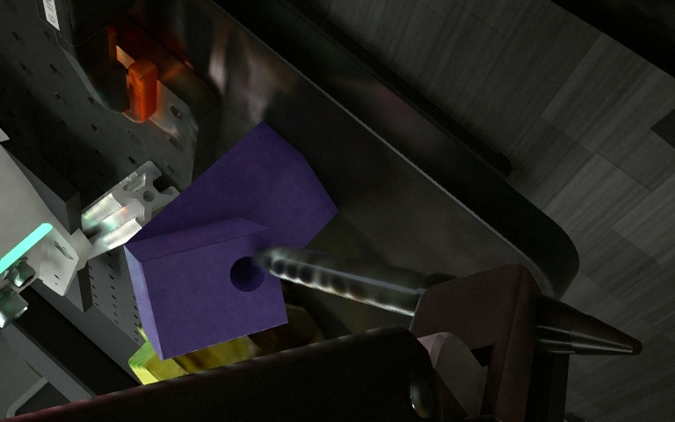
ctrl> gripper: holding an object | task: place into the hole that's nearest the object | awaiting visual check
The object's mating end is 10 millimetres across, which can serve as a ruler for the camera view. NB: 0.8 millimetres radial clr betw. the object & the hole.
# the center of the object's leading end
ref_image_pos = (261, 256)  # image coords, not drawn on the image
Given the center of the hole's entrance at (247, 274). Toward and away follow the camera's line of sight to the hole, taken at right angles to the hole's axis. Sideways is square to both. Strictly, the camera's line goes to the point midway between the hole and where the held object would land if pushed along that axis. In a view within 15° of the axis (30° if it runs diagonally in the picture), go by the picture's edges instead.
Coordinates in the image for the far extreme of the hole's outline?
(262, 282)
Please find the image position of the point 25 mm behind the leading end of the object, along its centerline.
(294, 264)
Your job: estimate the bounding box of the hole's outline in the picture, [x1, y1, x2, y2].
[229, 256, 265, 291]
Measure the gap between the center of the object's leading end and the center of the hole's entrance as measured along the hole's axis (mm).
1.6
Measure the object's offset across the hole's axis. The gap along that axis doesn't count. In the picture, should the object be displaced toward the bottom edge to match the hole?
Yes
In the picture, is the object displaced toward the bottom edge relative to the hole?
No
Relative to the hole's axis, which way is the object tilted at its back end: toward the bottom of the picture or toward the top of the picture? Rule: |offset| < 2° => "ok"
up
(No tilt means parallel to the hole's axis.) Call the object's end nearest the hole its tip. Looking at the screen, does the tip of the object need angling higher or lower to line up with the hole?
Higher
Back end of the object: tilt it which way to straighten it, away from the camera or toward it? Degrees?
Toward the camera, 3°
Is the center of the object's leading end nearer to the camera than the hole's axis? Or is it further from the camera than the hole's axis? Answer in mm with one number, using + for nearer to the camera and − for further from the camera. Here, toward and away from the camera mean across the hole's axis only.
-0.6
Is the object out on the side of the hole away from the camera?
Yes
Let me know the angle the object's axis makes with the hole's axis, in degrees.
6
